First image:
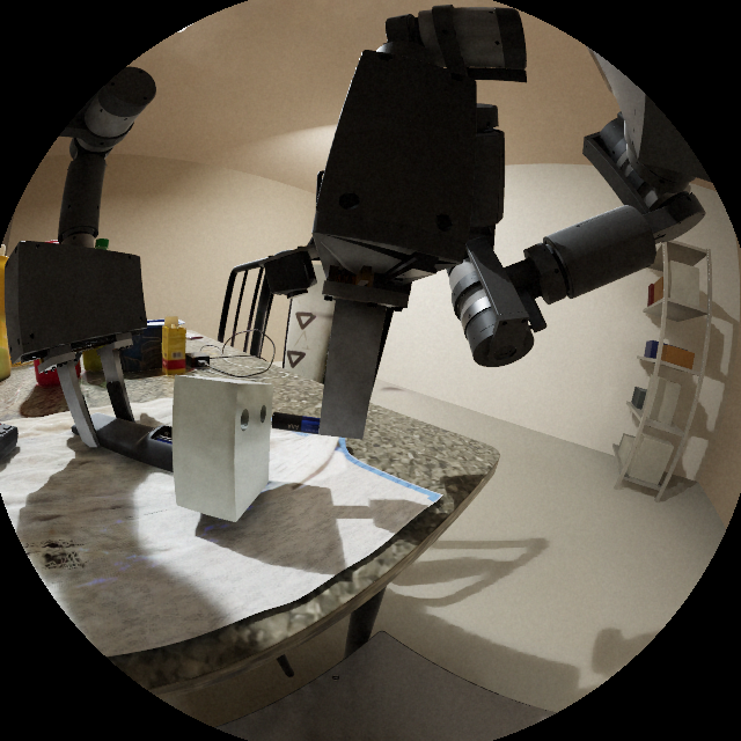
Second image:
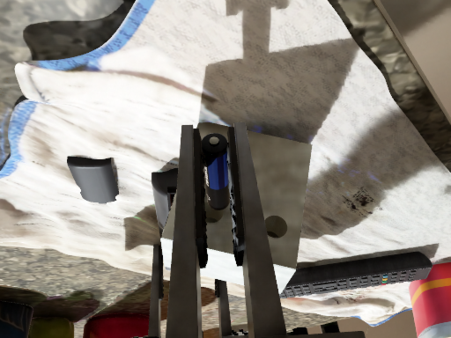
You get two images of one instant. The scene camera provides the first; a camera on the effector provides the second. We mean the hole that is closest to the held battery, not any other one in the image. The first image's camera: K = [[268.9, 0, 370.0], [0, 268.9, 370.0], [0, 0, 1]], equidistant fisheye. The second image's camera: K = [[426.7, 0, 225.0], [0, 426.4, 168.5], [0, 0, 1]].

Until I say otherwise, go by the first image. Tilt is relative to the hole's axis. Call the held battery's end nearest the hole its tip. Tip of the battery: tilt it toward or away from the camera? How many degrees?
Away, 7°
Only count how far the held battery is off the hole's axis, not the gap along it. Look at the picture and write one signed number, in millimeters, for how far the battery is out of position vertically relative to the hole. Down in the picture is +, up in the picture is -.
+2.8 mm
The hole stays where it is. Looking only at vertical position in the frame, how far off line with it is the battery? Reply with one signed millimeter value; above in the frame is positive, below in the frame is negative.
-2.8 mm
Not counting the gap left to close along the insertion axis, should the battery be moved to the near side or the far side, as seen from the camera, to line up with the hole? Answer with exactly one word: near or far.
far
